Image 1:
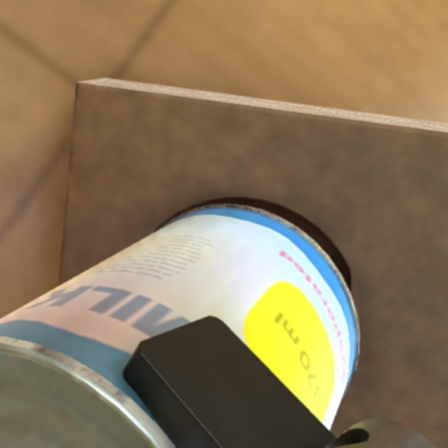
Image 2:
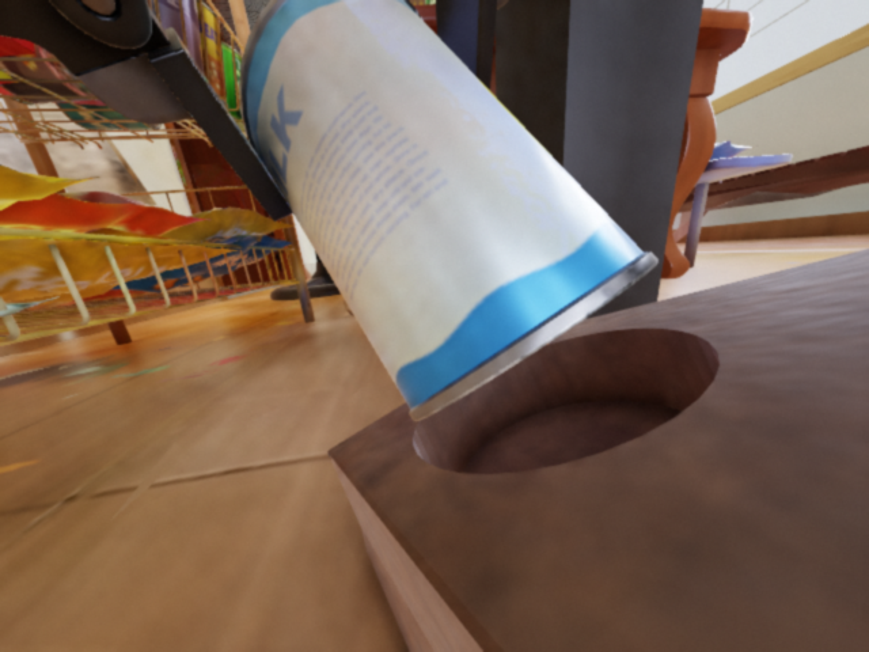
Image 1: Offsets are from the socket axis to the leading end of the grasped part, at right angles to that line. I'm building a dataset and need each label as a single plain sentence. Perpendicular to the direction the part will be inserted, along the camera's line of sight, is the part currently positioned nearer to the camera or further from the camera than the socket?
It is positioned nearer to the camera.

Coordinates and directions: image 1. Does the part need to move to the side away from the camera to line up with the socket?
Yes

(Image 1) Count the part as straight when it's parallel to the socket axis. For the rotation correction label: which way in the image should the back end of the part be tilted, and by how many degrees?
Right, 15°

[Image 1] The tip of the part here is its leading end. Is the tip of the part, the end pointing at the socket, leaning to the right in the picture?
Yes
